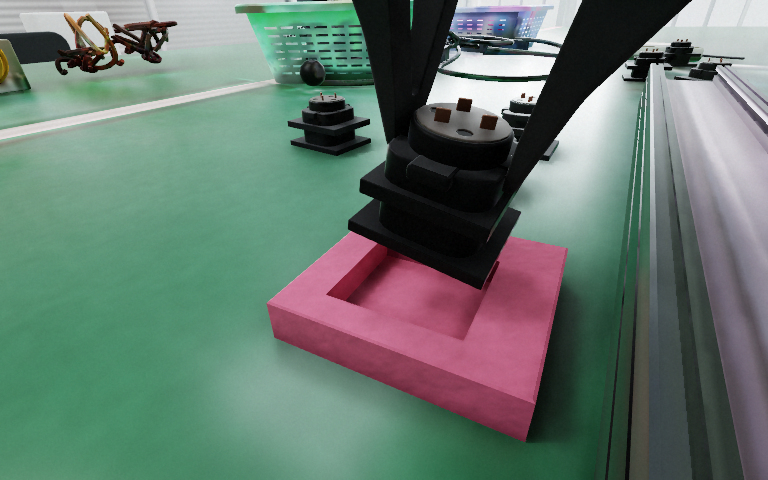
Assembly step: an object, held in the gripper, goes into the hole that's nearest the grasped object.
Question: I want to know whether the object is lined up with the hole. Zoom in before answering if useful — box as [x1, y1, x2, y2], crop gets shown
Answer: [180, 30, 620, 470]
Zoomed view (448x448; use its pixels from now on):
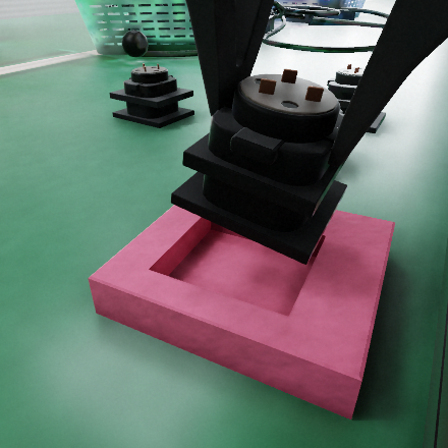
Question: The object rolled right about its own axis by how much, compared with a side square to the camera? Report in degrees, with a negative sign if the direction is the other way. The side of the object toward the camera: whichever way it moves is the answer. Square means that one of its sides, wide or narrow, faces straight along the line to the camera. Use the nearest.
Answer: -15.6
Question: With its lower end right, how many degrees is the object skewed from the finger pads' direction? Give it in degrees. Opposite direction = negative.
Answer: 2.7
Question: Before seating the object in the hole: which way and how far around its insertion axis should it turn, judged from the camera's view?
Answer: counterclockwise 2.0°
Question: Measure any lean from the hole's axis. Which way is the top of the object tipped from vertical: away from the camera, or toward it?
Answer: toward
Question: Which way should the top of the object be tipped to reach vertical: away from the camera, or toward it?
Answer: away
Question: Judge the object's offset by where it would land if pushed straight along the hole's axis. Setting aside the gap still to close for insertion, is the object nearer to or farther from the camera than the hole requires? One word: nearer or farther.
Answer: farther
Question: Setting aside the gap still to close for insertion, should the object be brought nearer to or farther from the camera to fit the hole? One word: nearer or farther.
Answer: nearer
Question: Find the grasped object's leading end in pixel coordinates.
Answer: (262, 198)
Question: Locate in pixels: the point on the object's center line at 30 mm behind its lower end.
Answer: (283, 111)
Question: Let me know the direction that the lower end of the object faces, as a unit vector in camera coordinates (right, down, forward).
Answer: [-0.11, 0.77, 0.63]
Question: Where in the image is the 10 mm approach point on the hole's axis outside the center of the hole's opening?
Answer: (242, 226)
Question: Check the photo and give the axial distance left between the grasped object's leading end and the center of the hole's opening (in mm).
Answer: 17 mm
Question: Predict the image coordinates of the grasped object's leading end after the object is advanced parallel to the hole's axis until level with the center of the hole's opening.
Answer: (259, 242)
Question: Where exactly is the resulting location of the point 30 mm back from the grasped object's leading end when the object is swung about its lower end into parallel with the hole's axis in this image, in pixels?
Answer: (267, 105)
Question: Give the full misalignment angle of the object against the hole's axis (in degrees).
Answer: 11.4°
